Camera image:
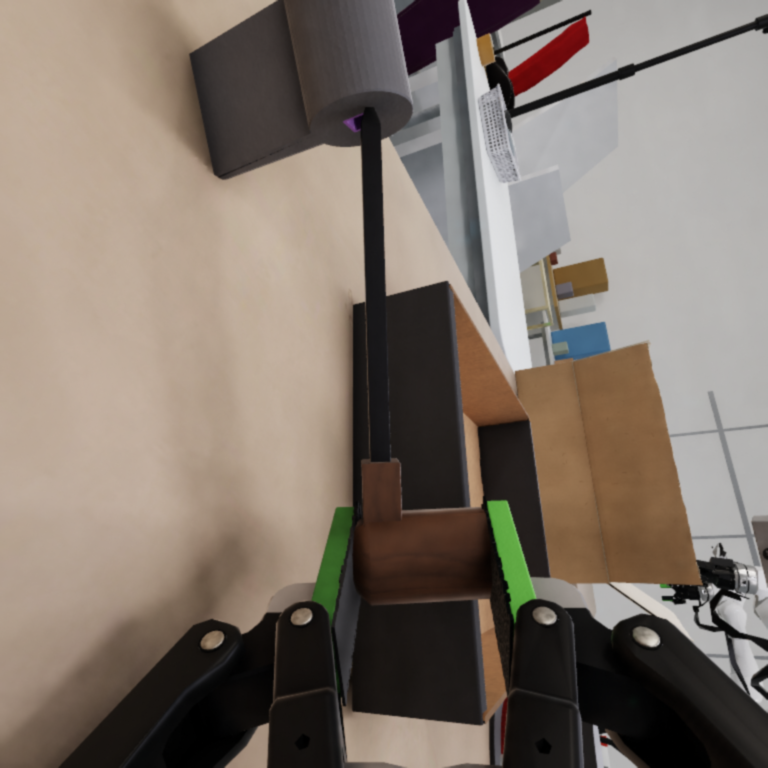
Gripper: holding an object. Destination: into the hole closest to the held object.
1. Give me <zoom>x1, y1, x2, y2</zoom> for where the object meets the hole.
<zoom>280, 40, 440, 200</zoom>
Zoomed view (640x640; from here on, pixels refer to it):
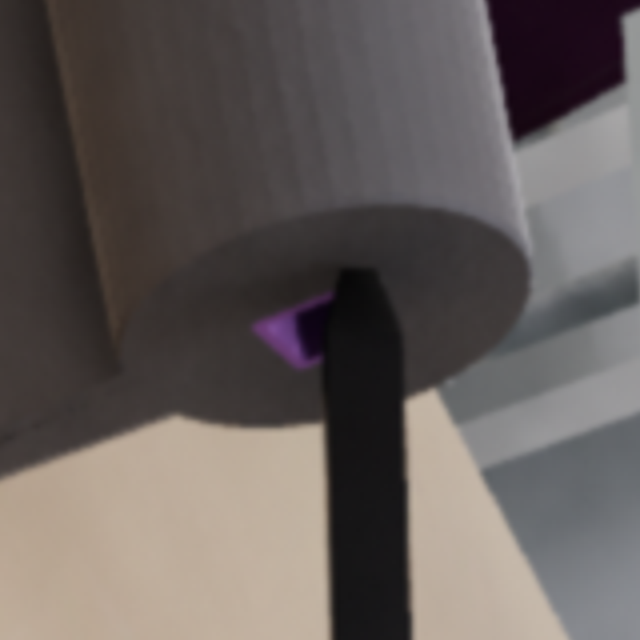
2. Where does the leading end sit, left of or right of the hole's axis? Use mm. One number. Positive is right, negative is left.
3.2
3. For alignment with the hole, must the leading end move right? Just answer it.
no
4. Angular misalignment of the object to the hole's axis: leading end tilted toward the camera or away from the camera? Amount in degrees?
4.9° away
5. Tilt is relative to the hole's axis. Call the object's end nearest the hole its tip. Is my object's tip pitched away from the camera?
Yes.
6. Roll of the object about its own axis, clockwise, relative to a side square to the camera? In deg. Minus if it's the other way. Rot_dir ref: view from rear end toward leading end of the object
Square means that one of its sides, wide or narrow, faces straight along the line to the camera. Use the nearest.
2.7
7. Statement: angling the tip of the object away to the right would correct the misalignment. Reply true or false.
false
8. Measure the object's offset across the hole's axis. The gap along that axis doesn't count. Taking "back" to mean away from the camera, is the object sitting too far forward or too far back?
too far forward
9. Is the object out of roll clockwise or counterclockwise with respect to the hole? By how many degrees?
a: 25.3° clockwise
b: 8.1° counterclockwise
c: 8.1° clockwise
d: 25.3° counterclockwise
a
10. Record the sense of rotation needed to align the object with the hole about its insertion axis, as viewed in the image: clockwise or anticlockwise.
anticlockwise
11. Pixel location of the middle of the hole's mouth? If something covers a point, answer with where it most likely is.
(326, 327)
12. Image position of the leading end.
(359, 276)
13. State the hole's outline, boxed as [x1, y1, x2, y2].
[264, 290, 387, 362]
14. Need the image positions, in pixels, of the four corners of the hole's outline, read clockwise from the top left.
(264, 326), (351, 290), (387, 329), (304, 362)
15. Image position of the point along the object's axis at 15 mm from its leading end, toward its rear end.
(365, 471)
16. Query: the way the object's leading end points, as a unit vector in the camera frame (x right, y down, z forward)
[-0.03, -1.00, 0.03]
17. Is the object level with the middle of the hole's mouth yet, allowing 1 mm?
yes
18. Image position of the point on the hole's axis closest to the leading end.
(328, 335)
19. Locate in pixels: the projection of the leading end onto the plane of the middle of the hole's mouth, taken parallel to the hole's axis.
(357, 268)
